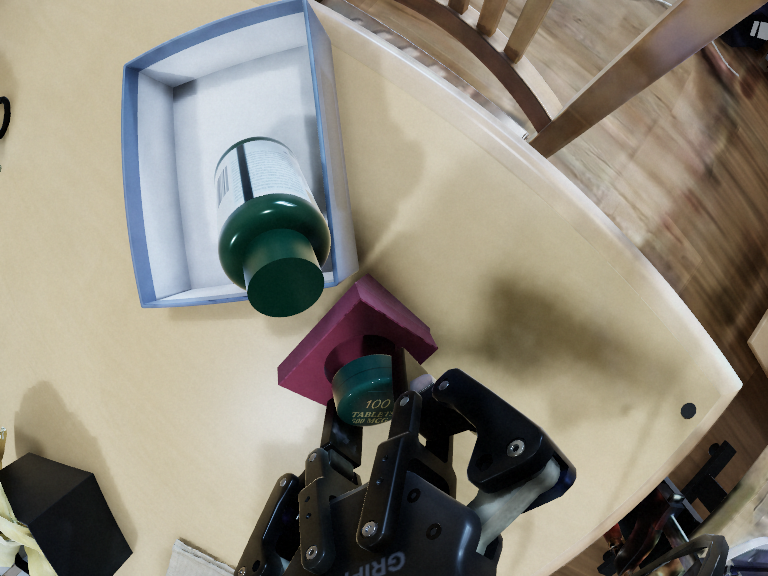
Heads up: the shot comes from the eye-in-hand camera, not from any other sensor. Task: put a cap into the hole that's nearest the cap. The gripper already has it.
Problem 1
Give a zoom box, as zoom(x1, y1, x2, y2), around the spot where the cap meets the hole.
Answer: zoom(290, 300, 430, 440)
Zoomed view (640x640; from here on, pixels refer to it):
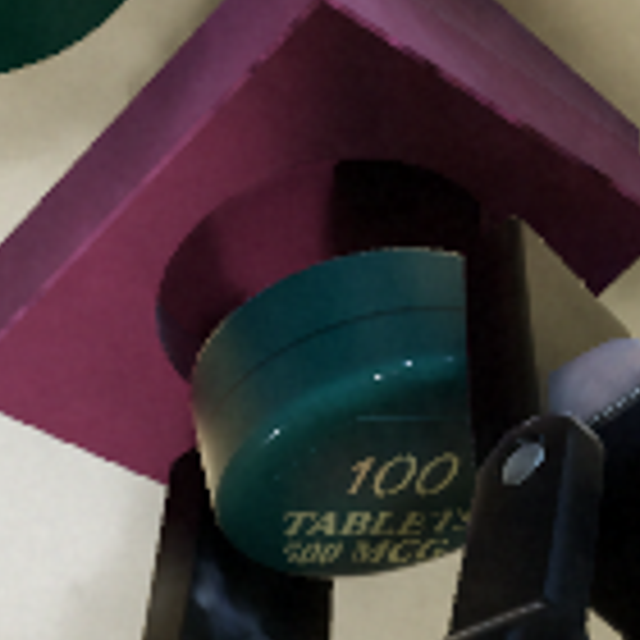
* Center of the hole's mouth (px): (333, 298)
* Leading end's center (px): (358, 361)
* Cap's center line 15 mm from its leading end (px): (393, 466)
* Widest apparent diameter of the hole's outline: 356 px
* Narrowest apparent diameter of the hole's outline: 253 px
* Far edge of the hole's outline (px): (367, 411)
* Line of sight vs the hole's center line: 44°
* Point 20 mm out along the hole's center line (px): (369, 419)
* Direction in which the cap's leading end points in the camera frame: [-0.28, -0.62, 0.74]
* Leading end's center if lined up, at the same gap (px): (352, 364)
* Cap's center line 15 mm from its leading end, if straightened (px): (388, 456)
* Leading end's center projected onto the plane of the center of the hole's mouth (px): (338, 295)

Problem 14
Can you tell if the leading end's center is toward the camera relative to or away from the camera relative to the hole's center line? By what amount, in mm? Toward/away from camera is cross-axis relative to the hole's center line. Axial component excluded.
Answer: Toward, 0.3 mm

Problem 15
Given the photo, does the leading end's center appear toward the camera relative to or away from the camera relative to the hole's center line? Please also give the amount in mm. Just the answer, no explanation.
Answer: Toward, 0.3 mm

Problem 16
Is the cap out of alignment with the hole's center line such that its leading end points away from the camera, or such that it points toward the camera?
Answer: Toward

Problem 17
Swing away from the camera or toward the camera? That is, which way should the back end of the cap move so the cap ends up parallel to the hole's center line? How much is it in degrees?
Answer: Toward, 8°
